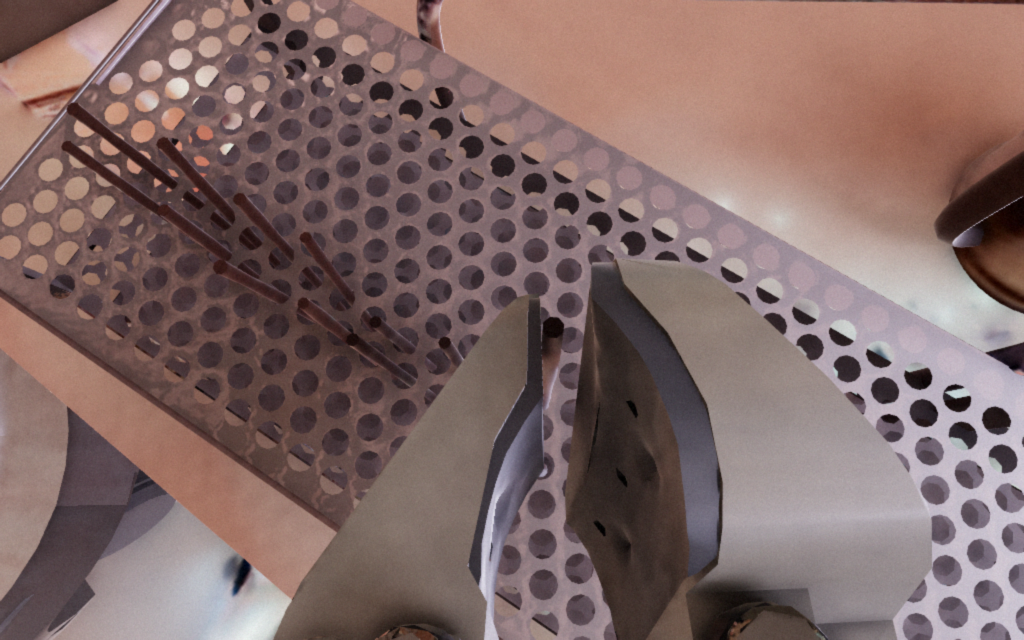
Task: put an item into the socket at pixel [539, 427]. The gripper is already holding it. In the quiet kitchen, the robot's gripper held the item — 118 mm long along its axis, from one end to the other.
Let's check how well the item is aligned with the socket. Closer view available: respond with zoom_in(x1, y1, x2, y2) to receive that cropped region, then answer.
zoom_in(490, 350, 600, 460)
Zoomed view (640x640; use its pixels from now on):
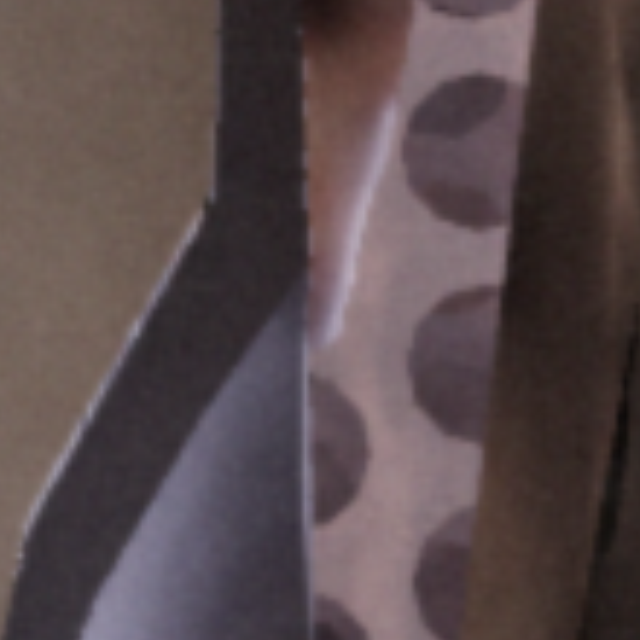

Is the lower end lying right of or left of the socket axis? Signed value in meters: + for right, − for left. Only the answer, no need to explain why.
+0.0010

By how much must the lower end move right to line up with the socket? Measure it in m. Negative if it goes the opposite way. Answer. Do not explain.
-0.0010

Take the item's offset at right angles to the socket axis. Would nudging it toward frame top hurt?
Yes

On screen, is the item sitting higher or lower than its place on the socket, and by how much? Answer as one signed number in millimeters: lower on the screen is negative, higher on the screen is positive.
+6.2 mm

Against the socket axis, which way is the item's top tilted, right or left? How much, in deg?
0°

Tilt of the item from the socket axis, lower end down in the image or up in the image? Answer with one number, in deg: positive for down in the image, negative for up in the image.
-2

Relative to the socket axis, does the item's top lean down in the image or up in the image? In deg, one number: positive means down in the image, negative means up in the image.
+2

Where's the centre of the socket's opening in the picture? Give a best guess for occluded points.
[289, 452]

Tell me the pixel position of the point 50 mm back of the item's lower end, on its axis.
[324, 211]

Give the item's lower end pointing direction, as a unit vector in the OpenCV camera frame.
[0.03, 0.20, 0.98]

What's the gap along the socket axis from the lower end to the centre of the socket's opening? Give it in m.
Hard to tell from nearly end-on: about 0.0010 to 0.0230 m. A look from the side would settle it.

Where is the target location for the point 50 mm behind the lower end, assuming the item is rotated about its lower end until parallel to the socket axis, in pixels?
[317, 174]

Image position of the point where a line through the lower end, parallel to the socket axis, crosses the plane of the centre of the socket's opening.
[309, 327]

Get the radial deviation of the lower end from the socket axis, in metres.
0.0063 m
